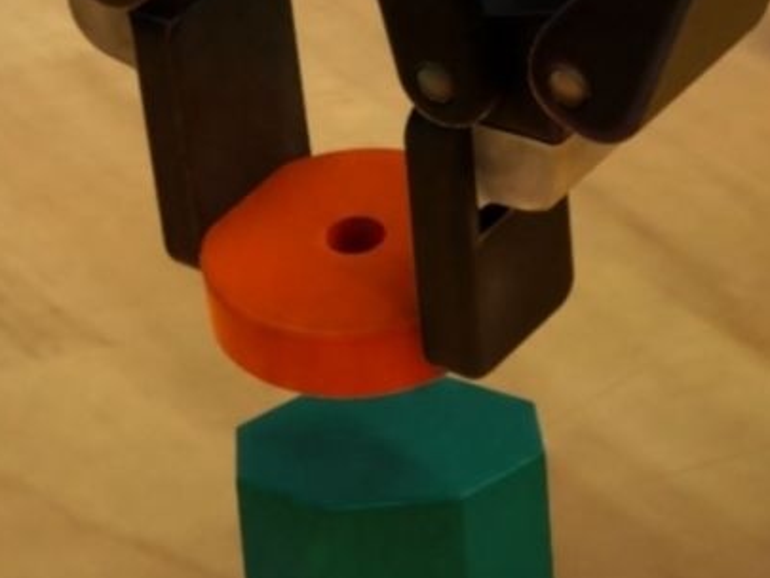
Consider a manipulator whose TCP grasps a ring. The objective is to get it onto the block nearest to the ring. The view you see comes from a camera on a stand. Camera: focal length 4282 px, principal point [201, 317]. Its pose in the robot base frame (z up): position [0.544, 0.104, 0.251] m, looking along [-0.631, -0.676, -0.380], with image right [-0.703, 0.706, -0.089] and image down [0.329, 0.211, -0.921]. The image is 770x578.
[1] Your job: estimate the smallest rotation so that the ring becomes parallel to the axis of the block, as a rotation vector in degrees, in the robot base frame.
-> [9, -13, 0]
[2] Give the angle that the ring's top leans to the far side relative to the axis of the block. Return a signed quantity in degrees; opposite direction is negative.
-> -16
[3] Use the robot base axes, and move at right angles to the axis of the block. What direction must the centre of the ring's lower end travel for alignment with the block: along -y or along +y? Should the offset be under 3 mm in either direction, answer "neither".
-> neither
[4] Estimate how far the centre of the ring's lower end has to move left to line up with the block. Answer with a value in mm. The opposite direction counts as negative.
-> -1.8
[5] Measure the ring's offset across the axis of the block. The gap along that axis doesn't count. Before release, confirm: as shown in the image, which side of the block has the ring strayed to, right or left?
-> Left
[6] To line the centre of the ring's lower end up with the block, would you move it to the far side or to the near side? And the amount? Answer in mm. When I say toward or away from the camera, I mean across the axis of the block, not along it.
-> 0.7 mm to the near side
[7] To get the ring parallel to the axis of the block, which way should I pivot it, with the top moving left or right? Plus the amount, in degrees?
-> 2° right
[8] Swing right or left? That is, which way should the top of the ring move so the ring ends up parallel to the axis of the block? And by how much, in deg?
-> 2° right
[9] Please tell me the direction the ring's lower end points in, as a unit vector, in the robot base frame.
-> [-0.22, -0.16, -0.96]
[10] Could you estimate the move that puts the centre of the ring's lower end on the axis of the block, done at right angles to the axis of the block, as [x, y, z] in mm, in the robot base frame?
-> [-0.8, 1.8, 0.0]
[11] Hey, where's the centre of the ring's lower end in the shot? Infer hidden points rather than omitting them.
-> [362, 302]
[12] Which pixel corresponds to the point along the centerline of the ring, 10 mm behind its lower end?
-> [354, 236]
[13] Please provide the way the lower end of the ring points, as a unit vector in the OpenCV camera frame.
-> [0.13, 0.78, 0.61]
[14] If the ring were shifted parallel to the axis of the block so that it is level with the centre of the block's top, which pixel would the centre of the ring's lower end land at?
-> [373, 436]
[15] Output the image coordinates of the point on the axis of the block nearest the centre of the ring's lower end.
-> [377, 303]
